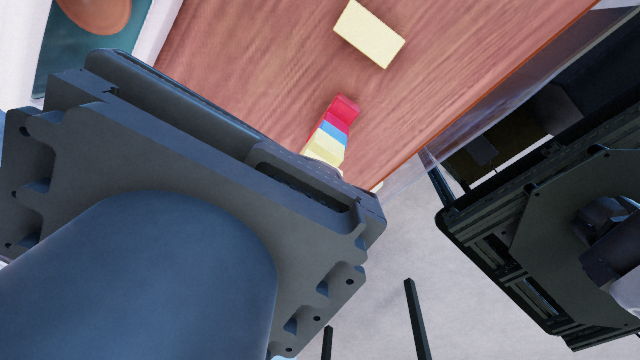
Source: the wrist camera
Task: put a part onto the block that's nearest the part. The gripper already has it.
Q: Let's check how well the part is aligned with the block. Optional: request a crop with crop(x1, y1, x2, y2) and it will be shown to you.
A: crop(260, 120, 370, 230)
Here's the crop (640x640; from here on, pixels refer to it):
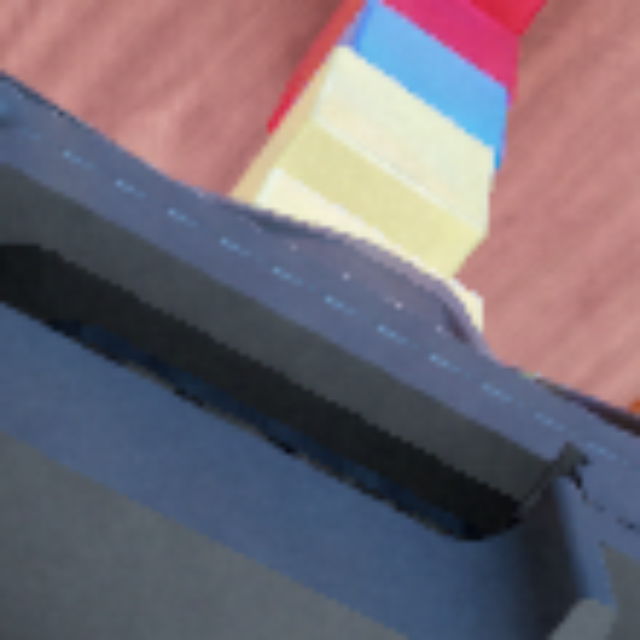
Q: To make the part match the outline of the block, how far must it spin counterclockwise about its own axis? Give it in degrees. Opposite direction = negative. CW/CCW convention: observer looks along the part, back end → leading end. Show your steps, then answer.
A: Across its leading end, its midline runs from (208, 261) to (419, 394)
Matched to the block, that would run from (211, 257) to (416, 397)
So it's rolled about 2° counterclockwise
Answer: -2
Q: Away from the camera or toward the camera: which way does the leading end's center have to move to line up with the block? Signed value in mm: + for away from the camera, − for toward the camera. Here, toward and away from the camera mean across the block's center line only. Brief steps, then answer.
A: Leading end at (314, 328), block at (337, 256)
Gap along the axis ≈ 29.3 mm
Pushed straight on, it lands at (345, 227)
Its miss has a component of 30.9 px toward the camera
Scale that way ≈ 6.64 px/mm
Offset = 30.9 / 6.64 = 4.7 mm
Answer: 4.7
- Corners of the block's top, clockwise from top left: (310, 109), (491, 233), (361, 391), (188, 278)
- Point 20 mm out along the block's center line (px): (316, 324)
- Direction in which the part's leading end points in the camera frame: [0.10, -0.38, 0.92]
